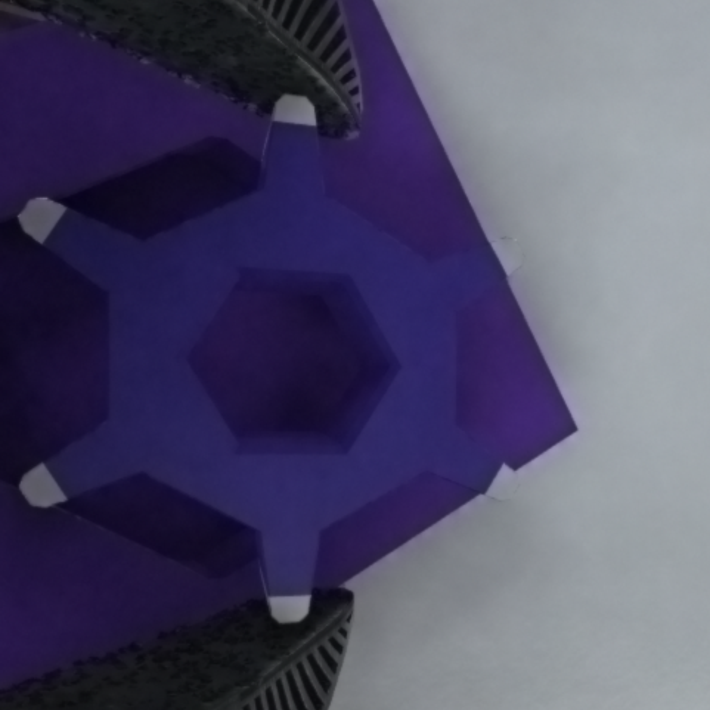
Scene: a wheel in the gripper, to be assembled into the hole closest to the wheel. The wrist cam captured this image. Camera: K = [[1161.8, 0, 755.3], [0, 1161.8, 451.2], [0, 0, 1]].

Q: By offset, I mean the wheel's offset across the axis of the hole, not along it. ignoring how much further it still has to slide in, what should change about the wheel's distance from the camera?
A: make it closer

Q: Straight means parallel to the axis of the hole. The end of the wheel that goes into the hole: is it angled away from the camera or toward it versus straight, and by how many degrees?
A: Away from the camera, 14°

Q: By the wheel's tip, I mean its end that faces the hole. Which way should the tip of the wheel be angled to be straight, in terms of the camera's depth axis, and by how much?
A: Toward the camera, 14°
